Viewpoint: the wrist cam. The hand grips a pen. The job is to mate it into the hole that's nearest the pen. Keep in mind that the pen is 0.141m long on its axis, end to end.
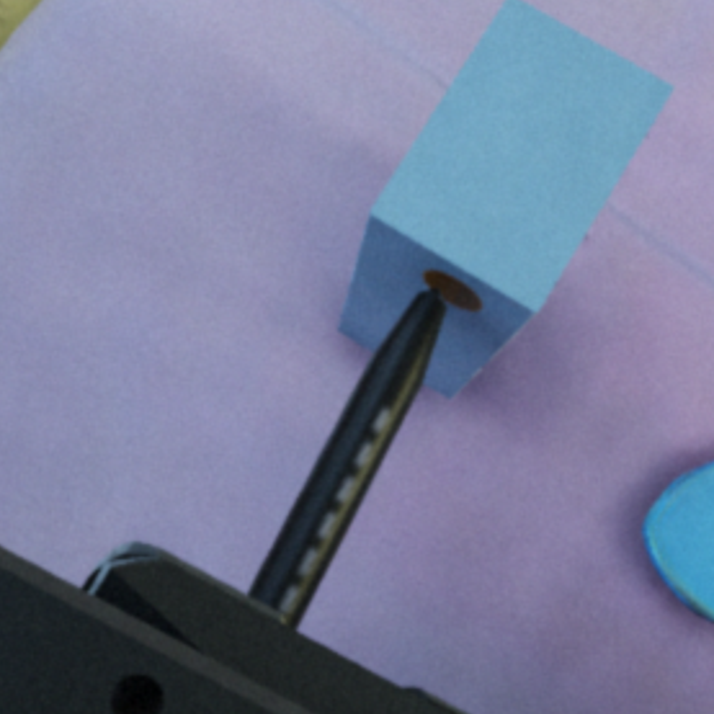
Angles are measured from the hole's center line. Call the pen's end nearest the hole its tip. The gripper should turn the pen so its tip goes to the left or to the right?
So the tip goes to the right.
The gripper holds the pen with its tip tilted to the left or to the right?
The tip is tilted to the left.
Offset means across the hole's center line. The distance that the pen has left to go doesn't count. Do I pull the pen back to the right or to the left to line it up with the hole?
right
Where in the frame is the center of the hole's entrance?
(452, 290)
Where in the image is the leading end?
(439, 287)
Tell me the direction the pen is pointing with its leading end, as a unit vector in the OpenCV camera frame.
[0.46, -0.88, 0.09]
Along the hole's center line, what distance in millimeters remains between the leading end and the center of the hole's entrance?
1 mm
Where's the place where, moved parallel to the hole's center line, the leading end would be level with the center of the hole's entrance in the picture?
(443, 280)
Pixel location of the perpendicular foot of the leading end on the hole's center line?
(448, 297)
